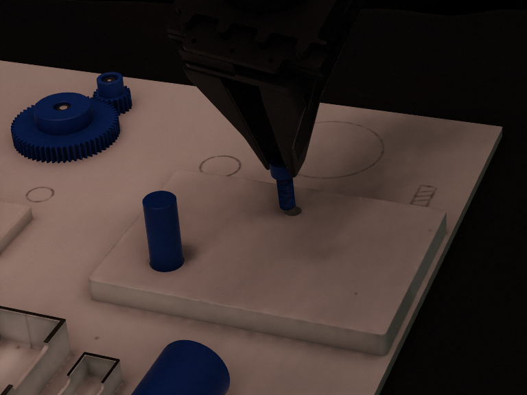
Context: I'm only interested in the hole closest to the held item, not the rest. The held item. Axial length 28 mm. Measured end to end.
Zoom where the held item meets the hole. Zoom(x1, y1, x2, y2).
zoom(240, 140, 340, 240)
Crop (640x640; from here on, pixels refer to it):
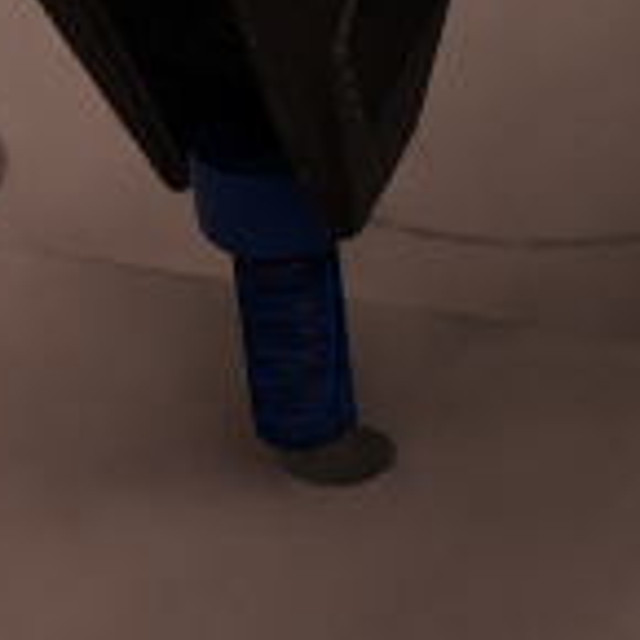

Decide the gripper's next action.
Tilt the held item's top 3° to the right and 4° away from the viewer, pivoting on its leading end. Shift the held item 2.4 mm to the right. Then guide it straight in.
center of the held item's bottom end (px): [304, 419]
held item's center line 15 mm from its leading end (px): [285, 267]
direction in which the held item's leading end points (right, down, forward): [0.11, 0.80, 0.59]
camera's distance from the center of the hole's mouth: 70.6 cm
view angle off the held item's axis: 53°
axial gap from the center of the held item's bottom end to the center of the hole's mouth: 3.6 mm
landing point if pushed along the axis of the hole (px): [307, 457]
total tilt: 4°
